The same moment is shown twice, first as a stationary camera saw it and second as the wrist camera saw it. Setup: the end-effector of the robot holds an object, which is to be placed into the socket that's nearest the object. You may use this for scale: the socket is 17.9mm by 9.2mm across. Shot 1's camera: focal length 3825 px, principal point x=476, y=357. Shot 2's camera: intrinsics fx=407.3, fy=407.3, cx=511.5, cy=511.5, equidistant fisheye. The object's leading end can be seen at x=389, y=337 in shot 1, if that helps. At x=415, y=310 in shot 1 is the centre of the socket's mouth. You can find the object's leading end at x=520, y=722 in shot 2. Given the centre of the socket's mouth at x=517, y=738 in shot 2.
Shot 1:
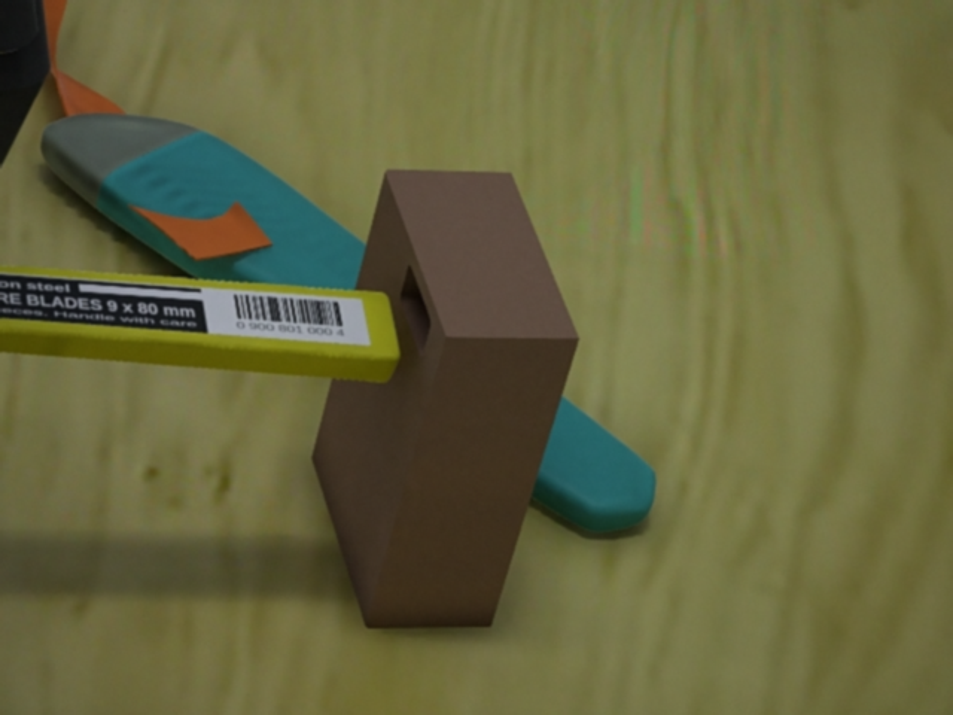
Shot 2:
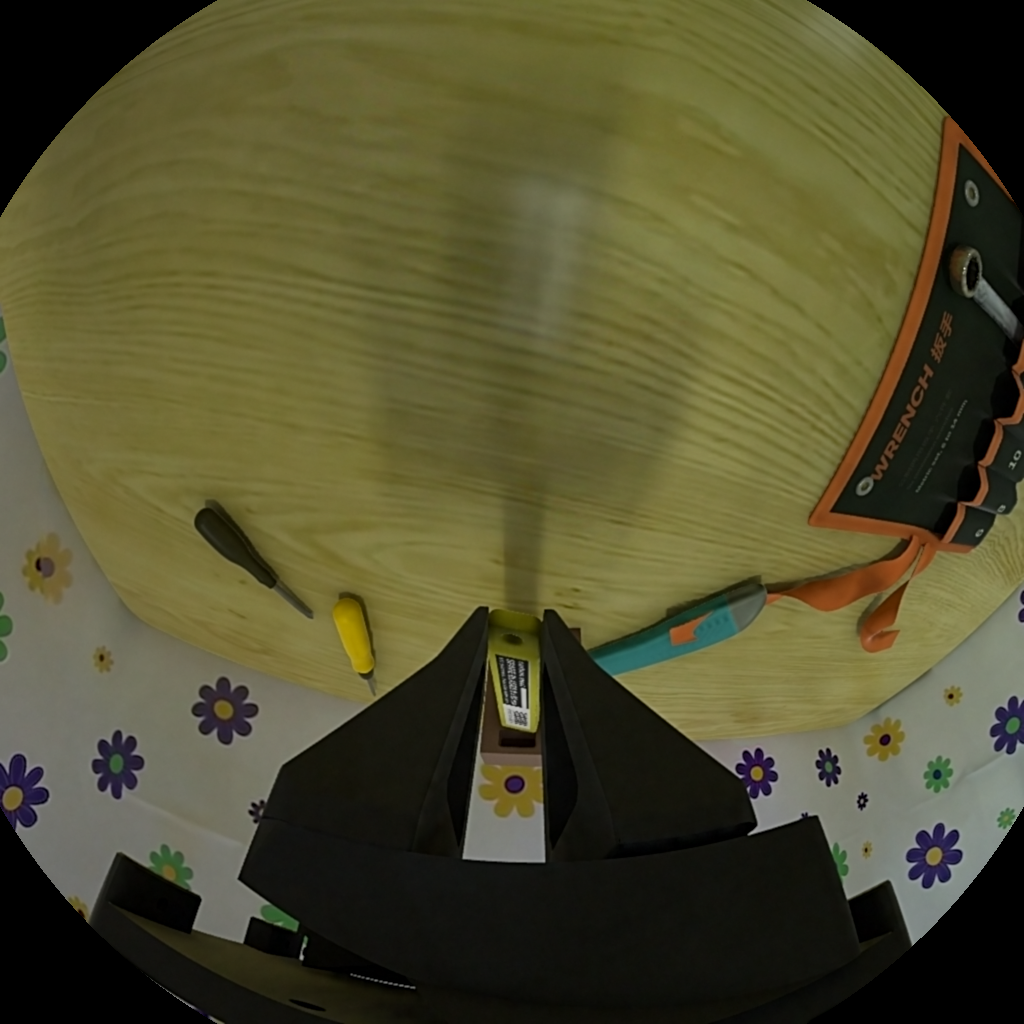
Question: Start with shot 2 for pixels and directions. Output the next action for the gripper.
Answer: Tilt the object's tail end 3.9° farther from the camera, pivoting on its leading end. Turn it 11.5° counterclockwise, as seen from its tail end. Shift the object 2.3 mm left and 7.6 mm closer to the camera. Then guide it straight in.

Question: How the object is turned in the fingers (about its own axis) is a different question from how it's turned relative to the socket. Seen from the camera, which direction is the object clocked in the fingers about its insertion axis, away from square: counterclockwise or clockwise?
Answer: clockwise

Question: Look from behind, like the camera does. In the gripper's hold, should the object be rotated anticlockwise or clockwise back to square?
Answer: It should be rotated anticlockwise by 12.0 degrees.
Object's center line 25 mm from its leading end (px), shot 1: x=265, y=328
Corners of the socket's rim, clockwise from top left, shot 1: x=409, y=261, x=431, y=322, x=421, y=359, x=399, y=299
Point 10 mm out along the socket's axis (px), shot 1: x=364, y=309
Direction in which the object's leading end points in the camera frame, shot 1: [0.93, 0.07, 0.36]
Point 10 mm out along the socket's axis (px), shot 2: x=516, y=732
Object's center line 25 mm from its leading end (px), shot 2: x=519, y=707
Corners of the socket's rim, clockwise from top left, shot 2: x=499, y=729, x=536, y=730, x=535, y=747, x=498, y=746
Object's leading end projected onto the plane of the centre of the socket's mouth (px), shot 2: x=520, y=724
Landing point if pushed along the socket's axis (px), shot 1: x=405, y=338
